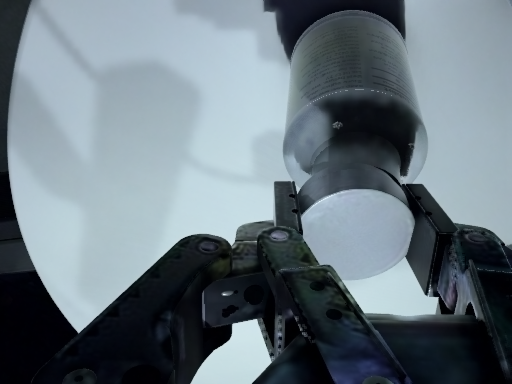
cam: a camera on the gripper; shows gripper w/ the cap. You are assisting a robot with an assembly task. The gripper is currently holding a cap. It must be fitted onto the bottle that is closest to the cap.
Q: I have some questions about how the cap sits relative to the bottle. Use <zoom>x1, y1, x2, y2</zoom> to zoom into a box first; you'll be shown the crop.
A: <zoom>240, 150, 430, 340</zoom>
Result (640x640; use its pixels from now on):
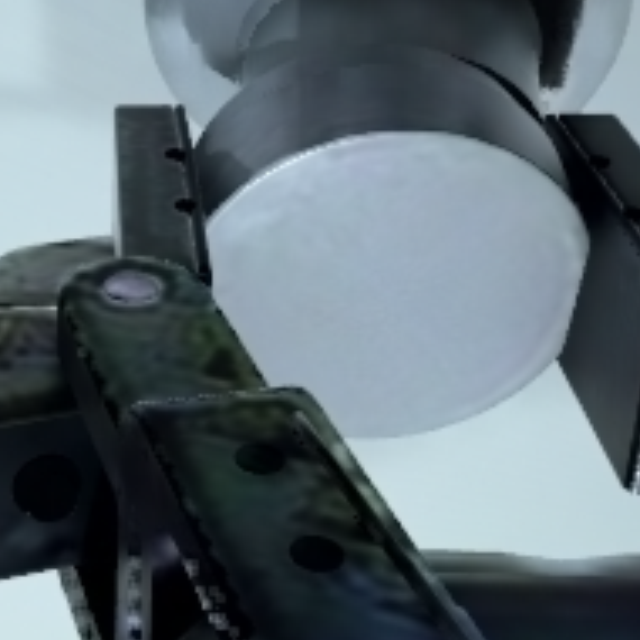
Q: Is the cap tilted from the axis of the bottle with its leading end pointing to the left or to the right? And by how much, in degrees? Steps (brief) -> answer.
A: Leading end at (359, 191)
10 mm back along its center line: (373, 253)
If it were straight, that would be at (362, 265)
The difference has a component of 11.5 px to the right
At about 10.27 px/mm, that's 11.5 / 10.27 = 1.1 mm
Its rear end leans asin(1.1 / 10) = 6° that way, so its leading end points to the left
Final answer: left, 6 degrees
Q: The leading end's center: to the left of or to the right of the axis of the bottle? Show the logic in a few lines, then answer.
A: Leading end at (359, 191), bottle at (392, 161)
Gap along the axis ≈ 6.0 mm
Pushed straight on, it lands at (357, 150)
Its miss has a component of 34.1 px to the left
Scale that way ≈ 9.57 px/mm
Offset = 34.1 / 9.57 = 3.6 mm
Final answer: left
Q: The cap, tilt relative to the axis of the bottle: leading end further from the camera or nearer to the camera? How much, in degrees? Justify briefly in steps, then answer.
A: Leading end at (359, 191)
10 mm back along its center line: (373, 253)
If it were straight, that would be at (362, 265)
The difference has a component of 9.6 px nearer to the camera
At about 6.6 px/mm, that's 9.6 / 6.6 = 1.5 mm
Its rear end leans asin(1.5 / 10) = 9° that way, so its leading end points further from the camera
Final answer: further, 9 degrees
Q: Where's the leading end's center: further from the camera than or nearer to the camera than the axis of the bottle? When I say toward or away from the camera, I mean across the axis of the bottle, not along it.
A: nearer
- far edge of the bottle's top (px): (396, 260)
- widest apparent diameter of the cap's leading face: 357 px
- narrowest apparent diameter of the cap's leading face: 274 px
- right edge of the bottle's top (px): (550, 153)
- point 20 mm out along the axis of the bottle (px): (401, 307)
